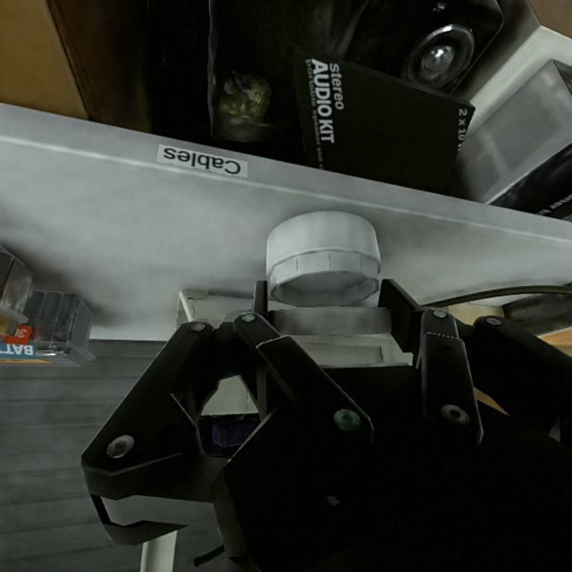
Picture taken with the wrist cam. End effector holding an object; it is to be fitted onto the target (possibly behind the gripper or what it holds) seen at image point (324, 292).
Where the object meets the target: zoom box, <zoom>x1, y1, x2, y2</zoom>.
<zoom>200, 230, 390, 420</zoom>
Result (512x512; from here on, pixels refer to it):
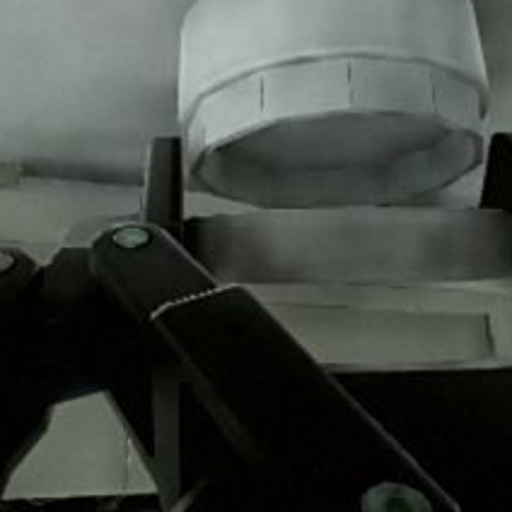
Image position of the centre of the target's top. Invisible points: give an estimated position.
(336, 168)
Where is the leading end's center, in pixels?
(340, 215)
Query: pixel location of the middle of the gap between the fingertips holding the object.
(330, 167)
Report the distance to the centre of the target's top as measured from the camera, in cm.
15.9 cm
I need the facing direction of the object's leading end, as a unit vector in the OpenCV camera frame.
[-0.02, -0.99, 0.12]
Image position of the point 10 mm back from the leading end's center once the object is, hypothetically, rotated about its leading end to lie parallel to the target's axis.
(344, 265)
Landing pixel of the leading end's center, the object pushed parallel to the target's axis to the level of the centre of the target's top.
(336, 172)
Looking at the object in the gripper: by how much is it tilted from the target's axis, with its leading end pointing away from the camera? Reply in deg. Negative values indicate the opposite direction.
-14
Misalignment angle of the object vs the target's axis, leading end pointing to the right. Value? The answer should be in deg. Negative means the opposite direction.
3
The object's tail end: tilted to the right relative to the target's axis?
No
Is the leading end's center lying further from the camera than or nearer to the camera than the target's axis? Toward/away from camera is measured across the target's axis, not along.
Further
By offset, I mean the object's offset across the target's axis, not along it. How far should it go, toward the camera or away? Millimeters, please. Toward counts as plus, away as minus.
+2.3 mm
